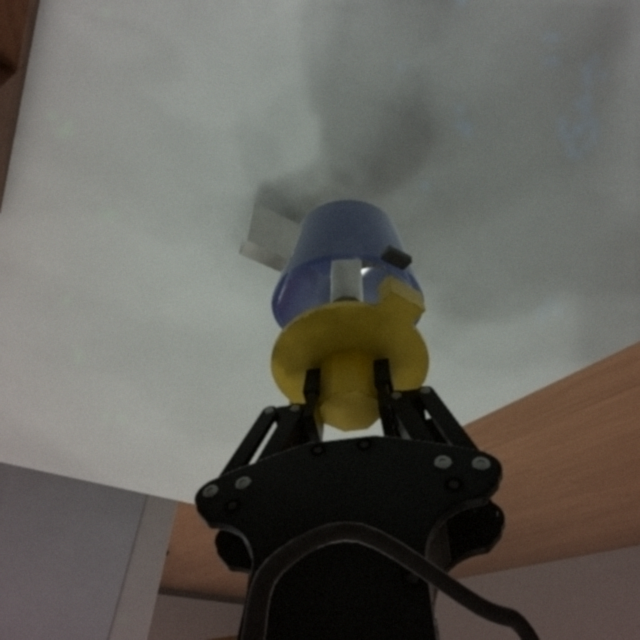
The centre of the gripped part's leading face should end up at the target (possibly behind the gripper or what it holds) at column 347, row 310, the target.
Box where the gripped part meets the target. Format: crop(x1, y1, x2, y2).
crop(190, 170, 490, 470)
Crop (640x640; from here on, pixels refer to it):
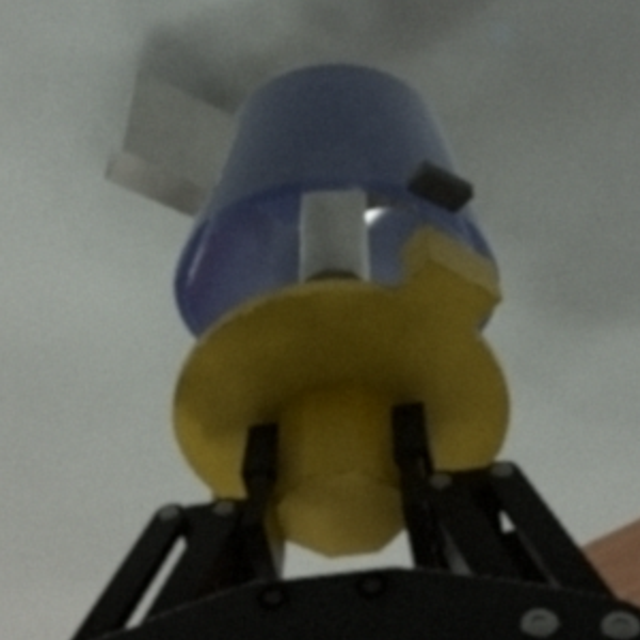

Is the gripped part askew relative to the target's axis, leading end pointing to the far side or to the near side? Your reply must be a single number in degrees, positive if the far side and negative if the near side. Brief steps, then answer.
Leading end at (338, 384)
30 mm back along its center line: (342, 491)
If it were straight, that would be at (339, 510)
The difference has a component of 15.8 px to the near side
At about 2.55 px/mm, that's 15.8 / 2.55 = 6.2 mm
Its back end leans asin(6.2 / 30) = 12° that way, so its leading end points to the far side
So: 12

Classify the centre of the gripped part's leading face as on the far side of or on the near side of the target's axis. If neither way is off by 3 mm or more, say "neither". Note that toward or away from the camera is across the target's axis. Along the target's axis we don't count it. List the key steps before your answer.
Leading end at (338, 384), target at (335, 300)
Gap along the axis ≈ 10.6 mm
Pushed straight on, it lands at (338, 345)
Its miss has a component of 45.8 px to the far side
Scale that way ≈ 2.94 px/mm
Offset = 45.8 / 2.94 = 15.6 mm
So: Far side

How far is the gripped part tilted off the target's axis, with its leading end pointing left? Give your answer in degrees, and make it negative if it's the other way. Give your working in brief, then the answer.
Leading end at (338, 384)
30 mm back along its center line: (342, 491)
If it were straight, that would be at (339, 510)
The difference has a component of 2.5 px right
At about 5.2 px/mm, that's 2.5 / 5.2 = 0.5 mm
Its back end leans asin(0.5 / 30) = 1° that way, so its leading end points left
So: 1

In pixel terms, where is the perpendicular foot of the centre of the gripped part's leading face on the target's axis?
(336, 339)

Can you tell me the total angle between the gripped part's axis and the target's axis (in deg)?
12
